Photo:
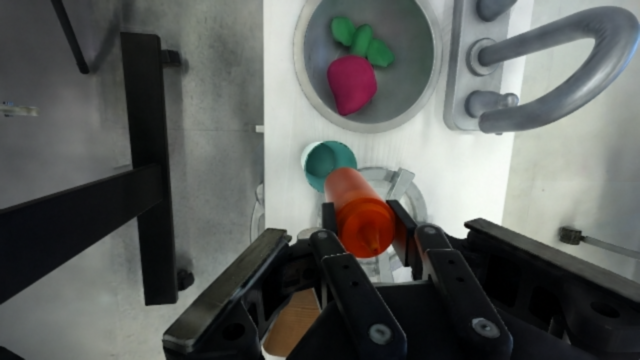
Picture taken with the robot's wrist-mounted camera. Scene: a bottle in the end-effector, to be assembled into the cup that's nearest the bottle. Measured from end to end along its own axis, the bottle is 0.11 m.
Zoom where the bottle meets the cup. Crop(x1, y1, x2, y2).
crop(290, 100, 450, 260)
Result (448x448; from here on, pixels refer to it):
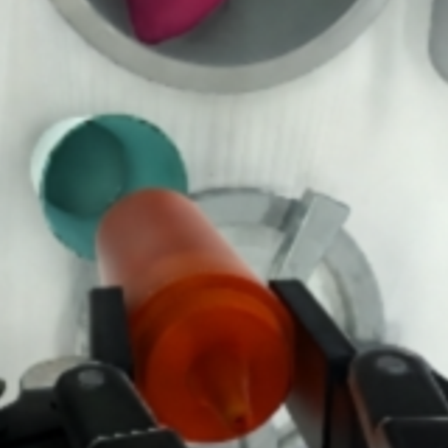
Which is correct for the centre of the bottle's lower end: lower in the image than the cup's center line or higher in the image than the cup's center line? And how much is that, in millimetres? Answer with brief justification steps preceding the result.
Leading end at (152, 243), cup at (115, 190)
Gap along the axis ≈ 18.9 mm
Pushed straight in, it lands at (137, 231)
Its miss has a component of 41.7 px toward the bottom of the picture
Scale that way ≈ 3.15 px/mm
Offset = 41.7 / 3.15 = 13.2 mm
So: Lower, 13.2 mm
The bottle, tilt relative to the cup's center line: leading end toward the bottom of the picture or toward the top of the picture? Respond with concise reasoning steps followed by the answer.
Leading end at (152, 243)
50 mm back along its center line: (180, 301)
If it were straight, that would be at (206, 286)
The difference has a component of 13.9 px toward the bottom of the picture
At about 4.18 px/mm, that's 13.9 / 4.18 = 3.3 mm
Its rear end leans asin(3.3 / 50) = 4° that way, so its leading end points toward the top of the picture
So: Up
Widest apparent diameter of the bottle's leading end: 115 px
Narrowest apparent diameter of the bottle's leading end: 109 px
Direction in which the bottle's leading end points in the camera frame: [-0.05, -0.24, 0.97]
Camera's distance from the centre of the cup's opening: 24.8 cm
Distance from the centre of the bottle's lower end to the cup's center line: 15.1 mm
